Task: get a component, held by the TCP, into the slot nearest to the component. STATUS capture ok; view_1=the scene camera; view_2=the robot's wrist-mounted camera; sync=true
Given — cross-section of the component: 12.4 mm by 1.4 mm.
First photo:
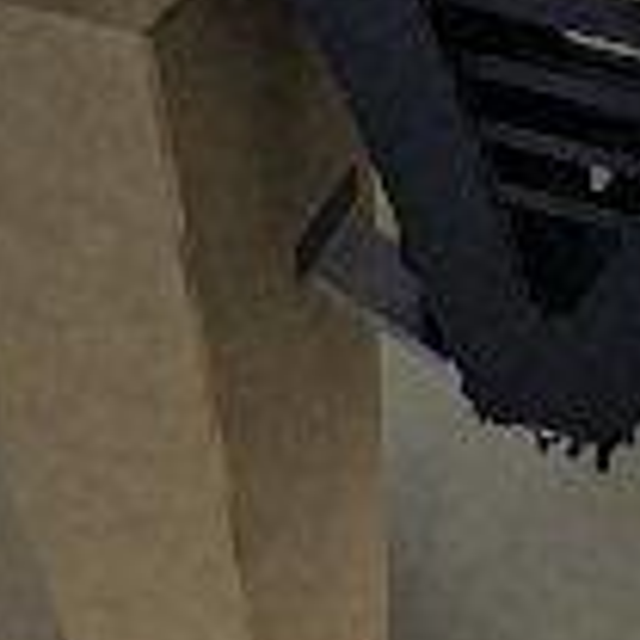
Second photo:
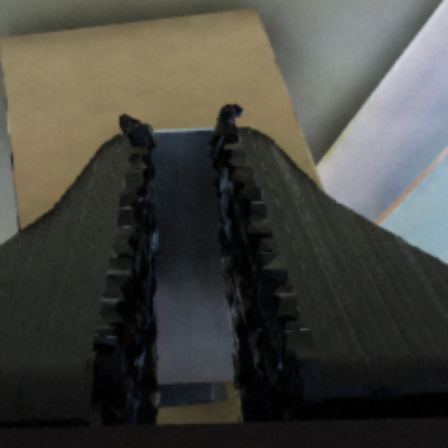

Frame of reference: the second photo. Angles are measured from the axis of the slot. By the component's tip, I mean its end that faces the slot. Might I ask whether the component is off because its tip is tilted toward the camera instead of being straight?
Yes

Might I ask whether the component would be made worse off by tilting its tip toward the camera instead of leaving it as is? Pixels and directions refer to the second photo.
Yes

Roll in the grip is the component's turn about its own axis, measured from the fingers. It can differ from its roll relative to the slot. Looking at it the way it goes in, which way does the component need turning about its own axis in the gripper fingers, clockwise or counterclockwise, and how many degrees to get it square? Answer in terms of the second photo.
2° clockwise

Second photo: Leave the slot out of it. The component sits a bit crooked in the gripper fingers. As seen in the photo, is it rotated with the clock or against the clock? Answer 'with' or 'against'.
against

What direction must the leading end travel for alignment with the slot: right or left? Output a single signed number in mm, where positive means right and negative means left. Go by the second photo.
-5.4

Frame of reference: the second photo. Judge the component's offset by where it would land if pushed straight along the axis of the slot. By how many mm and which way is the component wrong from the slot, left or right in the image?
5.4 mm right

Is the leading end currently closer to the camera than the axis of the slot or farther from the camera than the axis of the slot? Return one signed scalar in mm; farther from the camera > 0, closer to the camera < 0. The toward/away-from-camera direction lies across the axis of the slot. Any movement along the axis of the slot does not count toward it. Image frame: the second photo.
-0.2

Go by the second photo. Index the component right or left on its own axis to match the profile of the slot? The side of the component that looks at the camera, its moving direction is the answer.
Right

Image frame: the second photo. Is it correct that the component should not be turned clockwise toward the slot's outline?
Yes

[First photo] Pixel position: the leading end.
(332, 247)

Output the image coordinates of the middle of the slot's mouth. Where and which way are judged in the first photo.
(328, 221)

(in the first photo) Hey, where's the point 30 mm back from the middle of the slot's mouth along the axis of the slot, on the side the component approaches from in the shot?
(613, 291)

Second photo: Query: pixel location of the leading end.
(197, 381)

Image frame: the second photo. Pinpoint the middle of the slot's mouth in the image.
(154, 396)

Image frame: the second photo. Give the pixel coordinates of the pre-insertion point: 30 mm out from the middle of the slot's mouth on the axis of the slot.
(140, 202)

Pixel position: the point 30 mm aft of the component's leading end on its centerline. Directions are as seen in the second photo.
(185, 139)

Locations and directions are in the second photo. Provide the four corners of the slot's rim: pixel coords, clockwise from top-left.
(93, 393), (210, 379), (215, 399), (96, 413)

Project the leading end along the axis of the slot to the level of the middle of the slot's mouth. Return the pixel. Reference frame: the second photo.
(198, 395)

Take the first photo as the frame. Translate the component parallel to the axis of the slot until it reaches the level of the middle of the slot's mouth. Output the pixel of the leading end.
(309, 242)
